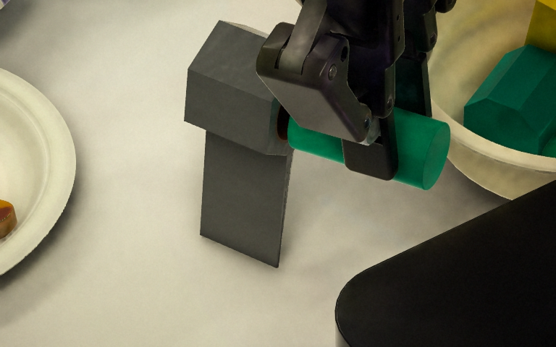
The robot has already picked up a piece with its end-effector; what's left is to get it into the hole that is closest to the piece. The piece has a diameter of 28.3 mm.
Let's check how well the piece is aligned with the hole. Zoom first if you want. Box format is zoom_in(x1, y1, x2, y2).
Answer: zoom_in(230, 20, 460, 250)
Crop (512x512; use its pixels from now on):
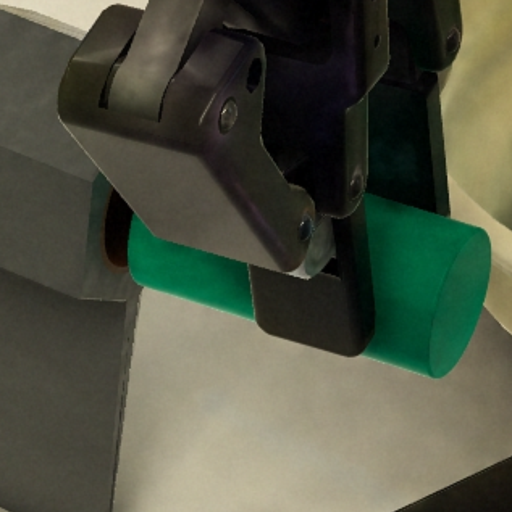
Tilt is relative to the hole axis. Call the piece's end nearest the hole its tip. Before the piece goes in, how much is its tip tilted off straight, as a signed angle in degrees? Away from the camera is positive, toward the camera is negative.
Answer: -2°
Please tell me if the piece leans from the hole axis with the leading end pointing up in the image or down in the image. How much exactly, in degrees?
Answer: 4° down
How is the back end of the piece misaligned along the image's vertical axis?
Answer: Tilted up
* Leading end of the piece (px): (161, 211)
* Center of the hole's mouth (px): (147, 189)
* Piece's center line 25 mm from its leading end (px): (285, 249)
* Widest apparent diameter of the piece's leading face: 155 px
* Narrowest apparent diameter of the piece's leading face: 54 px
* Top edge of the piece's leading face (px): (185, 137)
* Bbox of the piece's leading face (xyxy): [126, 136, 196, 285]
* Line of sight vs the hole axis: 67°
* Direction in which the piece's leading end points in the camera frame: [-0.89, -0.29, 0.36]
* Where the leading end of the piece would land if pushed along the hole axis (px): (142, 203)
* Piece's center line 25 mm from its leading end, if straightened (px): (280, 258)
